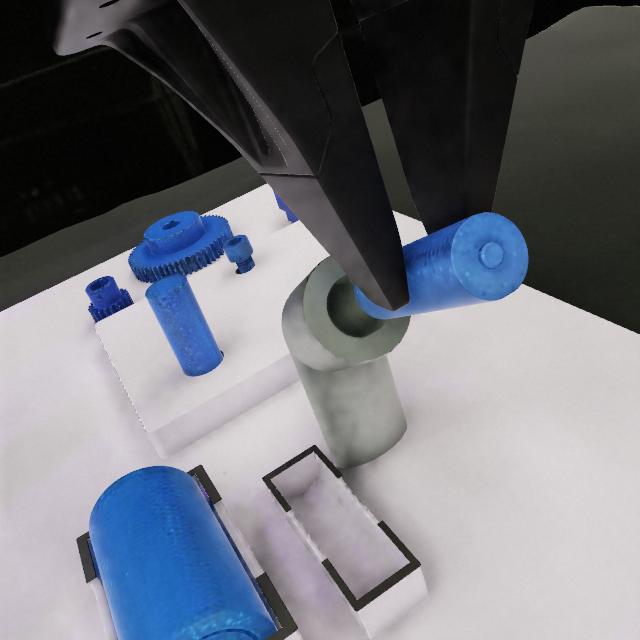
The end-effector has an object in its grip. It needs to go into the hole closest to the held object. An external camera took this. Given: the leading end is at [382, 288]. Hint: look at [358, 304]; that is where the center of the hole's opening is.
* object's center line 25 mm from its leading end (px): [427, 275]
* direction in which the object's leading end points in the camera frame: [-0.27, 0.06, 0.96]
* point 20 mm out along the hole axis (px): [385, 287]
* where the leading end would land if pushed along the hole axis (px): [376, 292]
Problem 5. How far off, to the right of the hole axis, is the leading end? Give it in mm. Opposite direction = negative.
4.7
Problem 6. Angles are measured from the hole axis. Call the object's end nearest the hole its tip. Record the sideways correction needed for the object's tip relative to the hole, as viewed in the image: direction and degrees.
Right, 2°
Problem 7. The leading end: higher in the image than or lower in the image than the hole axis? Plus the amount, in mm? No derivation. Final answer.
3.3 mm higher
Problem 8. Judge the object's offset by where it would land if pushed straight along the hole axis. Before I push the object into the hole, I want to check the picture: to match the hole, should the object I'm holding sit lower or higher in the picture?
lower
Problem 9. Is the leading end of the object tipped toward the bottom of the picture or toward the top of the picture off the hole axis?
up
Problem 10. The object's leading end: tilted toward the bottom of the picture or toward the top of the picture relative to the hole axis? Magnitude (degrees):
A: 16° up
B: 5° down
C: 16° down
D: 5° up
D
